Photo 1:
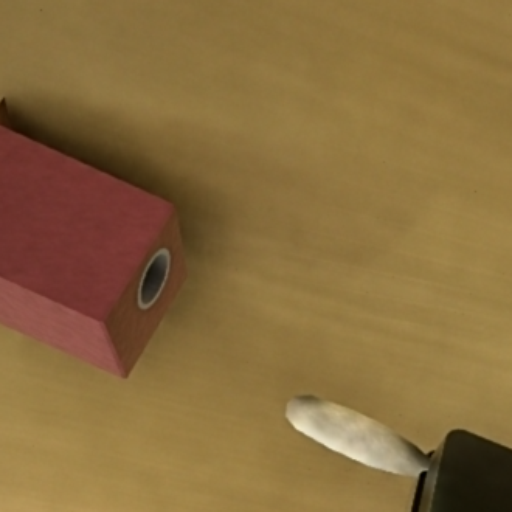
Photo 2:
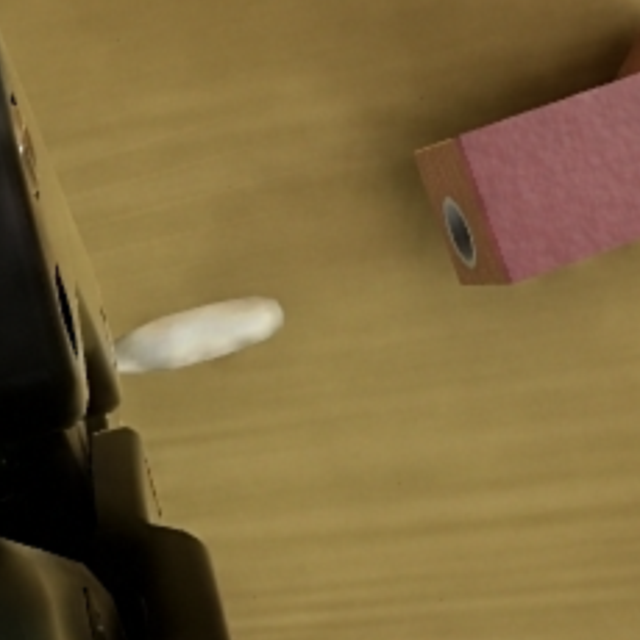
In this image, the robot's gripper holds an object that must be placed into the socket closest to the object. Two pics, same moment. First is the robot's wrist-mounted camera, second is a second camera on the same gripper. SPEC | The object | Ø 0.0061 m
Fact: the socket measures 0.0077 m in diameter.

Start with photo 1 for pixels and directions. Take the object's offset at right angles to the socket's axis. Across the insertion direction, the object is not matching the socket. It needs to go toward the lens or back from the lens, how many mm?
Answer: Back from the lens, 5 mm.
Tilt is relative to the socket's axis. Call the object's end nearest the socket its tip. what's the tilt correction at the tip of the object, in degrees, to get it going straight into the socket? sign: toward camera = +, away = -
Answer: -4°
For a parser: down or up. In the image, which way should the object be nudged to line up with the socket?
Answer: up
